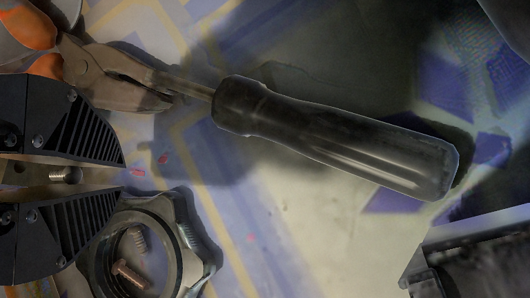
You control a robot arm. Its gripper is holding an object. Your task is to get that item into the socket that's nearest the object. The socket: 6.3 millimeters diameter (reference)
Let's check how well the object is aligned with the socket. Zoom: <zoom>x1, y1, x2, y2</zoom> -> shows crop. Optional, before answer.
<zoom>0, 120, 110, 230</zoom>
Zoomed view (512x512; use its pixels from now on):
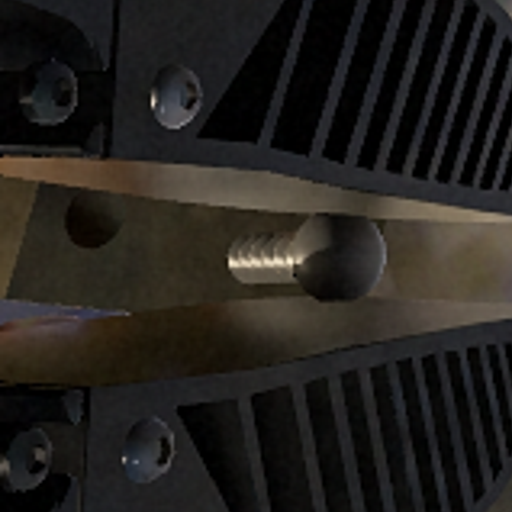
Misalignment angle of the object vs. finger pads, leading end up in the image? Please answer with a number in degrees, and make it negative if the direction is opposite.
-4
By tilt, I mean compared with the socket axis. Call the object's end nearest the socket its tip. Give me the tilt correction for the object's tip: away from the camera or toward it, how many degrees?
Toward the camera, 12°
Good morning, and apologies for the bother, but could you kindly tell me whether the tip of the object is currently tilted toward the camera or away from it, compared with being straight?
Away
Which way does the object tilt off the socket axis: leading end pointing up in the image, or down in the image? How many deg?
Down, 11 degrees
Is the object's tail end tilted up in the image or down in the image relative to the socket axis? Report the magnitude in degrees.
Up, 11 degrees
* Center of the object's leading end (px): (237, 258)
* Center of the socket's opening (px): (95, 216)
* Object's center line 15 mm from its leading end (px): (346, 255)
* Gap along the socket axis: 19.2 mm
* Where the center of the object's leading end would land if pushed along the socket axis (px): (88, 212)
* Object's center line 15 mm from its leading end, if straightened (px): (363, 297)
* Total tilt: 16 degrees
